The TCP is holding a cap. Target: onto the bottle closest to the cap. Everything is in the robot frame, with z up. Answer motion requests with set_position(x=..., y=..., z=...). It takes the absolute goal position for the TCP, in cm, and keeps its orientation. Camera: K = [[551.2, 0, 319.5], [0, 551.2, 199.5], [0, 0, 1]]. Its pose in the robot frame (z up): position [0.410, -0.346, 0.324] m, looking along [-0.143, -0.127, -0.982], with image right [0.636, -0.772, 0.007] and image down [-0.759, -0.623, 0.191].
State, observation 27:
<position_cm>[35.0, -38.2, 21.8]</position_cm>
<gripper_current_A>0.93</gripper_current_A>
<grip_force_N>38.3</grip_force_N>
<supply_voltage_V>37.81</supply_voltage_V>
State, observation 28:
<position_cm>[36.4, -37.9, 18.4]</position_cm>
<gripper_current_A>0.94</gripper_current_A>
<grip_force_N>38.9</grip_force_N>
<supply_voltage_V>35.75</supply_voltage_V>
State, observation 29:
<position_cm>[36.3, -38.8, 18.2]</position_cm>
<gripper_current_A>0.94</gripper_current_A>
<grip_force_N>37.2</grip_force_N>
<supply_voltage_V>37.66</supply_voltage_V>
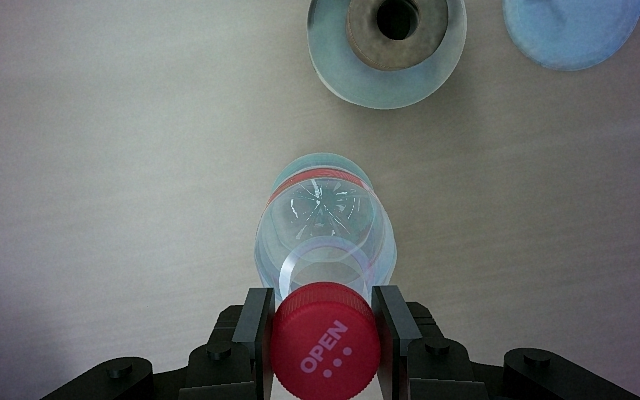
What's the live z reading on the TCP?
18.2
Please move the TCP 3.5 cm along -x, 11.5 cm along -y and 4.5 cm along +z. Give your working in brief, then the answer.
Now at [36.3, -38.8, 18.2]
Move by [-3.5, -11.5, 4.5]
x: 36.3 - 3.5 = 32.8
y: -38.8 - 11.5 = -50.3
z: 18.2 + 4.5 = 22.7
=> set_position(x=32.8, y=-50.3, z=22.7)
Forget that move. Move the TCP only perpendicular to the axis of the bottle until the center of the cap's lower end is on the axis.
set_position(x=36.6, y=-38.7, z=18.2)
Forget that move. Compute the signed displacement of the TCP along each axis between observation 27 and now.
[1.3, -0.6, -3.6]
